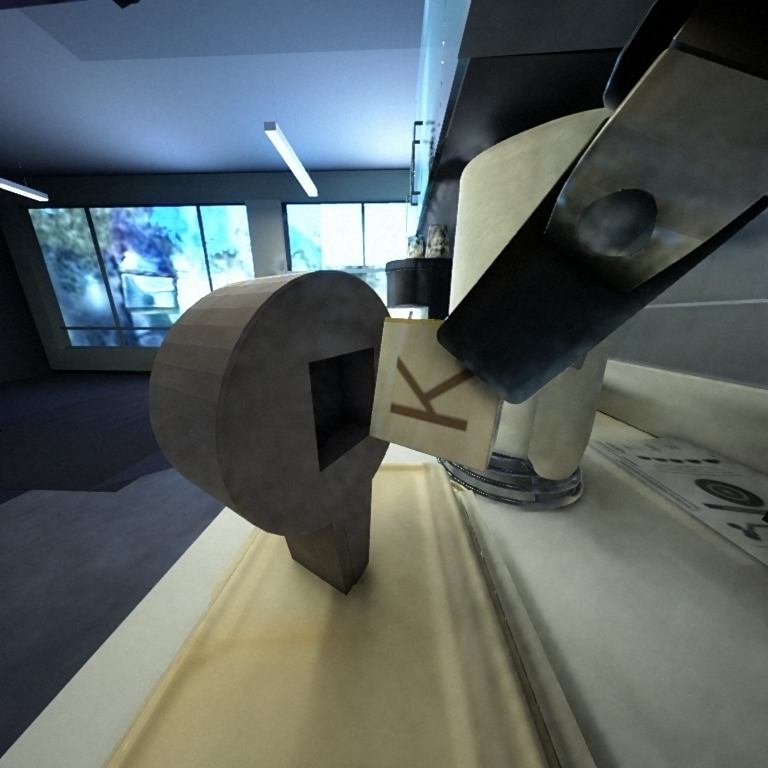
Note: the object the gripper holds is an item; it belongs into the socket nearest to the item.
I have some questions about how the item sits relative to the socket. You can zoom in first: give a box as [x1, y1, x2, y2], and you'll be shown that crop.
[240, 260, 530, 550]
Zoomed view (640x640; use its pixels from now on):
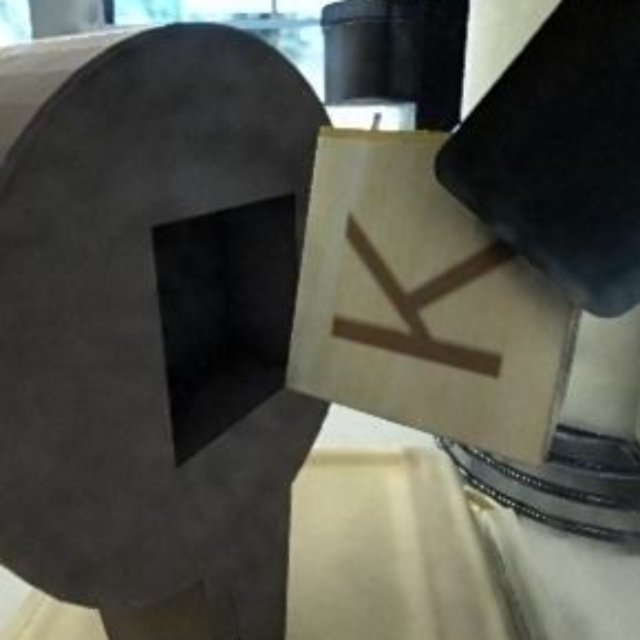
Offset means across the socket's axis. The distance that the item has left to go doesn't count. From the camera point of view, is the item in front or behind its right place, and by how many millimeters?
Behind, 1.4 mm
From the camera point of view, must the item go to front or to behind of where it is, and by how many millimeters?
To front, 1.4 mm
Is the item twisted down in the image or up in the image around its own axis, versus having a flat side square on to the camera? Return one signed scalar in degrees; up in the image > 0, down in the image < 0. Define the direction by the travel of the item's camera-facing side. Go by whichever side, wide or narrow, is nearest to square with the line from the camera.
-4.7
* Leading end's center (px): [353, 259]
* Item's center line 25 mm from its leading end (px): [543, 293]
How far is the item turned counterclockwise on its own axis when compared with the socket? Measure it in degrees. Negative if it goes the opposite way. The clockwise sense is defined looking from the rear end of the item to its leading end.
-13.1
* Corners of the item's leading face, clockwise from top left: [318, 125], [405, 163], [376, 350], [283, 388]
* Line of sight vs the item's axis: 65.5°
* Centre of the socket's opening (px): [241, 316]
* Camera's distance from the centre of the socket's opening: 8.3 cm
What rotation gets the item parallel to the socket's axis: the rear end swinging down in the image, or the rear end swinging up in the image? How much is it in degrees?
Up, 2.1°
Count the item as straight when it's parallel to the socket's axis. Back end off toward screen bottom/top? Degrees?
Toward screen bottom, 2.1°
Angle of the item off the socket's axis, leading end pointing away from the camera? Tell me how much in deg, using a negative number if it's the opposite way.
-1.4
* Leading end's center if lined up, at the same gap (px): [335, 337]
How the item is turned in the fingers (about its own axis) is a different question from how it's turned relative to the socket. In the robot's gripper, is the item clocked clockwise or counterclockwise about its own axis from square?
Clockwise
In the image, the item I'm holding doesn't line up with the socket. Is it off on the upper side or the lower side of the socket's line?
upper
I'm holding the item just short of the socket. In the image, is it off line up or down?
up
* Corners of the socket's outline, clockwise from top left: [150, 226], [295, 191], [299, 375], [175, 469]
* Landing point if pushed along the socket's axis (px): [259, 247]
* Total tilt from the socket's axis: 2.5°
